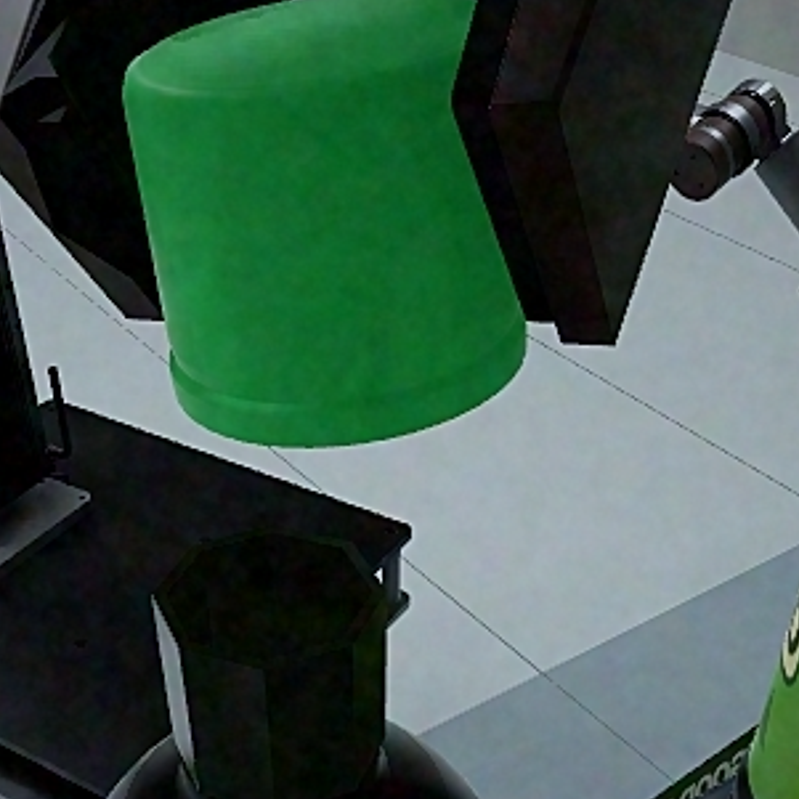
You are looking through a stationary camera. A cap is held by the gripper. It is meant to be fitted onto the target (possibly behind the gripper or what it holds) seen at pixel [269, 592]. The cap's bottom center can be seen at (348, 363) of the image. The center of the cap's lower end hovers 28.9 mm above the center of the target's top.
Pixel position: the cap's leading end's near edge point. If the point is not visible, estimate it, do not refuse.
(357, 447)

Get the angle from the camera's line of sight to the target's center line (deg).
52.3

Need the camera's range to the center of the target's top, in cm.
13.5 cm

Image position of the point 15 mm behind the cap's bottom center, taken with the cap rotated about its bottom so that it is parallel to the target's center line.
(345, 183)

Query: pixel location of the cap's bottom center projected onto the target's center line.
(249, 335)

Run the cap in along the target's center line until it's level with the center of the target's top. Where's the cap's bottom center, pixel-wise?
(352, 625)

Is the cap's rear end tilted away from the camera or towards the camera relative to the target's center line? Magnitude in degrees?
4.0° away

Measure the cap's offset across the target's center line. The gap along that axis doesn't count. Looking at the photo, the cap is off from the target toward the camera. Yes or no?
Yes

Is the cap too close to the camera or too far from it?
Too close

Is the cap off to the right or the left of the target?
It's off to the right.

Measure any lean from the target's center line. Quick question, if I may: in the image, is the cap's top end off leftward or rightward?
It is off 5.4° leftward.

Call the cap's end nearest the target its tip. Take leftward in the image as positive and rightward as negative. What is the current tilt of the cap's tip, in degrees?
-5.4°

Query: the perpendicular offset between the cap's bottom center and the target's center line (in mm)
10.4
